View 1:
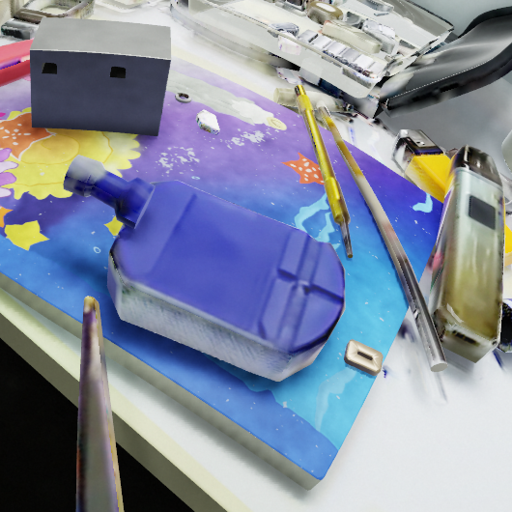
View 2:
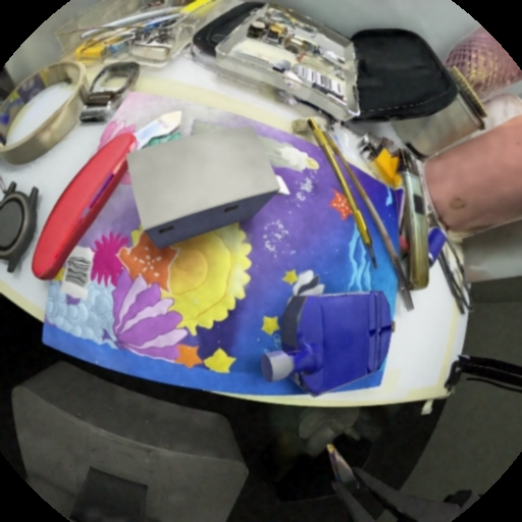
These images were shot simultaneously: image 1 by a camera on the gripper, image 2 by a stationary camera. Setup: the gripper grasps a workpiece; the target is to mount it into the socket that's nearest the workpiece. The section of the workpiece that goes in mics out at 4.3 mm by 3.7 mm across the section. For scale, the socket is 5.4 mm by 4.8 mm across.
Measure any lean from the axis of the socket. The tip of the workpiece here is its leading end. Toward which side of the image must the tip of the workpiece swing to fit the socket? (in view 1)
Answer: Right

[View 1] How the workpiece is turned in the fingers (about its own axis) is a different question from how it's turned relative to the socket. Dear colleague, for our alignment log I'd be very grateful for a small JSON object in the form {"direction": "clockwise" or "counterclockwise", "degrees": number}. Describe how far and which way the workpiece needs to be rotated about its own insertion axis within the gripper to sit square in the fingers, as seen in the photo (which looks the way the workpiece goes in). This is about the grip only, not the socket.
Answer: {"direction": "clockwise", "degrees": 21.3}

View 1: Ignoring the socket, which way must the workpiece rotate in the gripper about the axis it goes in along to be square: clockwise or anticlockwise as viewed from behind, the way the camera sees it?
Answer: clockwise

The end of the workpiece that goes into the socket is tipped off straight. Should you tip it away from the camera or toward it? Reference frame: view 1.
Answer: away

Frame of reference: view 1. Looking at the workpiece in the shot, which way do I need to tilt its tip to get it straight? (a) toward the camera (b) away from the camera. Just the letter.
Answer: b

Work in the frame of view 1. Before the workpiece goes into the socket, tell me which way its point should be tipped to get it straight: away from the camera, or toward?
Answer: Away

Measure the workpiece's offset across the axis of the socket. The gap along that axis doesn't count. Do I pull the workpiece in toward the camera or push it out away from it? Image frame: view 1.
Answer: Push it out away from the camera, 7 mm.

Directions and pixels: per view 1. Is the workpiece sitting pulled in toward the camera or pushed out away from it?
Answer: Pulled in toward the camera, 7 mm.

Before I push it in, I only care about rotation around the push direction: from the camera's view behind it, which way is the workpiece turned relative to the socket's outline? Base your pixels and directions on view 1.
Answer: Counterclockwise
